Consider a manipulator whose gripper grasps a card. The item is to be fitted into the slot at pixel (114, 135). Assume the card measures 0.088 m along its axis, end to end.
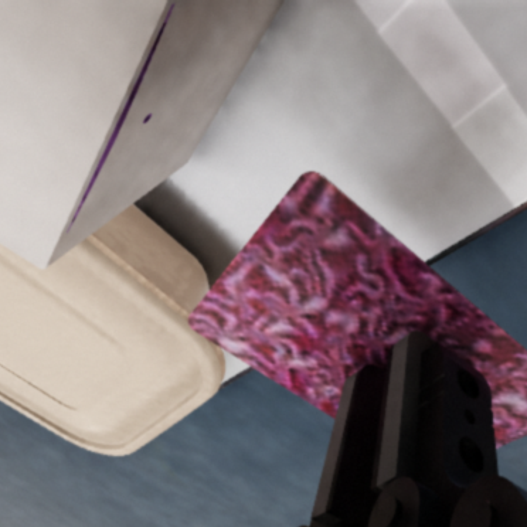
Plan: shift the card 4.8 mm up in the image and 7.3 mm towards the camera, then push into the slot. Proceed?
No. That move goes the wrong way. Move the card 4.8 mm up in the image and 7.3 mm away from the camera. Then guide it straight in.
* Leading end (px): (238, 252)
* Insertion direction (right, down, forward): [-0.76, -0.59, -0.28]
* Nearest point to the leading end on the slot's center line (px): (251, 236)
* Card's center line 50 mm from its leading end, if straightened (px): (406, 373)
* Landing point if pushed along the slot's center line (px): (89, 145)
